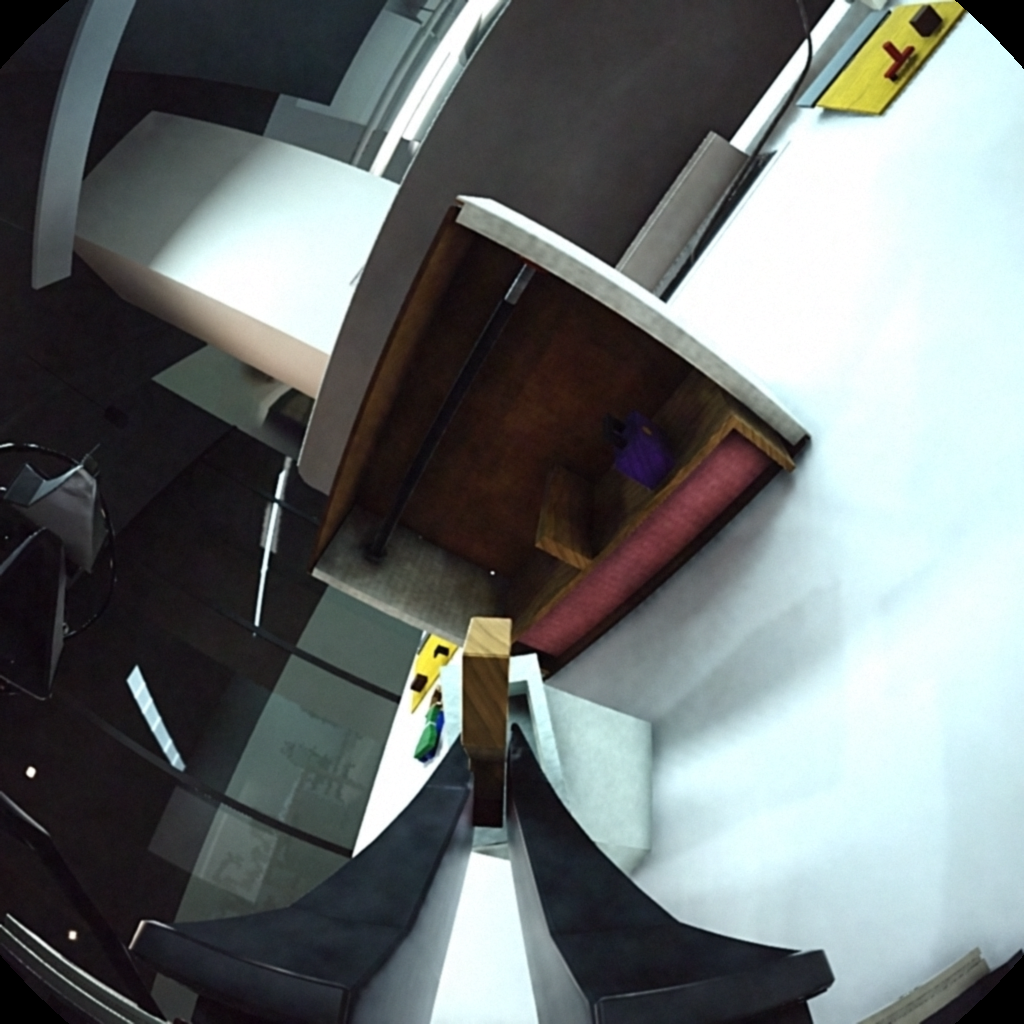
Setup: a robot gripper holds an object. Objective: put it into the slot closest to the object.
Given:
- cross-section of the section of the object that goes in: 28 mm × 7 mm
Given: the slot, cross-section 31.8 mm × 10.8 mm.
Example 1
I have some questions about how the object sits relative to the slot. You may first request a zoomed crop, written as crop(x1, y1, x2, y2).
crop(340, 540, 700, 900)
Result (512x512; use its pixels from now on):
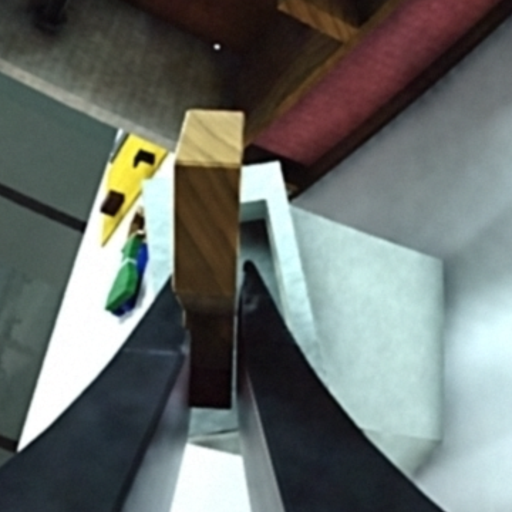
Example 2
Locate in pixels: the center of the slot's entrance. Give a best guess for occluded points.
(254, 269)
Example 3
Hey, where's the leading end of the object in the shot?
(218, 277)
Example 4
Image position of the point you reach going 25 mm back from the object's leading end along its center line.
(215, 247)
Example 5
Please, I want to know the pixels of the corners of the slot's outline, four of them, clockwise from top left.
(217, 205), (266, 198), (294, 336), (241, 345)
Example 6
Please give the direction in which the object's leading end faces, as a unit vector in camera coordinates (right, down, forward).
[-0.02, 0.62, 0.79]
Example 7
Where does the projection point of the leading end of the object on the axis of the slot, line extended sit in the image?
(255, 249)
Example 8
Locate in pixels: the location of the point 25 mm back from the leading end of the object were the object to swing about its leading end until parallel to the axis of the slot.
(212, 234)
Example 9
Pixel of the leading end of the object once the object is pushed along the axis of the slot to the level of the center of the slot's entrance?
(220, 295)
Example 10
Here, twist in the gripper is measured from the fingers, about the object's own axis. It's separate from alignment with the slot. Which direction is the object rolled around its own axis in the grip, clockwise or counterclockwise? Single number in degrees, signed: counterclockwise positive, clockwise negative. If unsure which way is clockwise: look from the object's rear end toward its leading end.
-1.4
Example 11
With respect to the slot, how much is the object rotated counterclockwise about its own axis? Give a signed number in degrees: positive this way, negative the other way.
-11.6
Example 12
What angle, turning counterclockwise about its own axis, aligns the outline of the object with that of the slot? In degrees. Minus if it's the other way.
11.6
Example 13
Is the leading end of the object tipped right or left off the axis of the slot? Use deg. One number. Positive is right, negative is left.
-0.9
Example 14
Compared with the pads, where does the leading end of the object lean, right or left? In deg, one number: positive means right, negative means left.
0.1
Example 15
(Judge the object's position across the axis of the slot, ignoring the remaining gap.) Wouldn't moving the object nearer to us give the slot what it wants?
No
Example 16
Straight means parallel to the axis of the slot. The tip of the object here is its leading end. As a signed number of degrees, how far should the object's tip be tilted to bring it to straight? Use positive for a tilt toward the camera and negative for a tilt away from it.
+5.0°
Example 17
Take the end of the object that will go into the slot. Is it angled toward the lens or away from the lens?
Away from the lens
